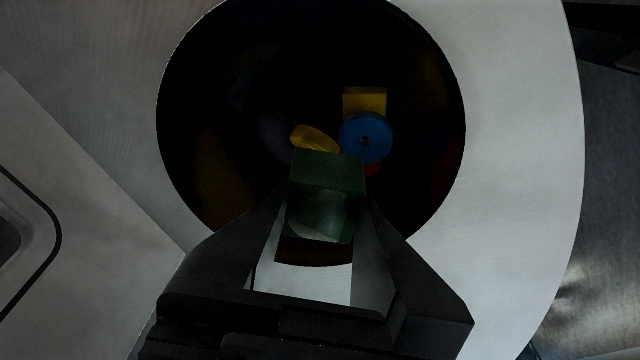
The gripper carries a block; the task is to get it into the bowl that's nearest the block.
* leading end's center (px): (323, 178)
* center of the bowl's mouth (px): (308, 157)
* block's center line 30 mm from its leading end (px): (321, 215)
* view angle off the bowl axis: 27°
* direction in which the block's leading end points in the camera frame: [0.04, -0.61, 0.79]
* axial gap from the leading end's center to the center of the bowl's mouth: 3.7 mm
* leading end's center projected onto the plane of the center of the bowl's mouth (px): (323, 175)
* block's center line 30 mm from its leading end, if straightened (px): (321, 209)

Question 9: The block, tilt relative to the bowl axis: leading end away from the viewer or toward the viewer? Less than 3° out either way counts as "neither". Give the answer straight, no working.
toward

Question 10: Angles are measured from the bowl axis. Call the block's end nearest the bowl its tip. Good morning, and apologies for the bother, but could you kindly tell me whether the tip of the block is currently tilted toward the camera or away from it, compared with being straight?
Toward

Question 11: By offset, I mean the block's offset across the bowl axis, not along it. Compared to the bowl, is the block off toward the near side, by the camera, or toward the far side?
Toward the far side, 10.5 mm.

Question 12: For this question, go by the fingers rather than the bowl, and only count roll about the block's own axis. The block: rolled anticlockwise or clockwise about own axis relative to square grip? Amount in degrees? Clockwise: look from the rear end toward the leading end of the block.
anticlockwise, 1°

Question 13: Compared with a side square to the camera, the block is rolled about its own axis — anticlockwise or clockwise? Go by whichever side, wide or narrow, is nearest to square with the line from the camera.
clockwise

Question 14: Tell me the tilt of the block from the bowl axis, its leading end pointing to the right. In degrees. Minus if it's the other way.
-1
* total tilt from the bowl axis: 8°
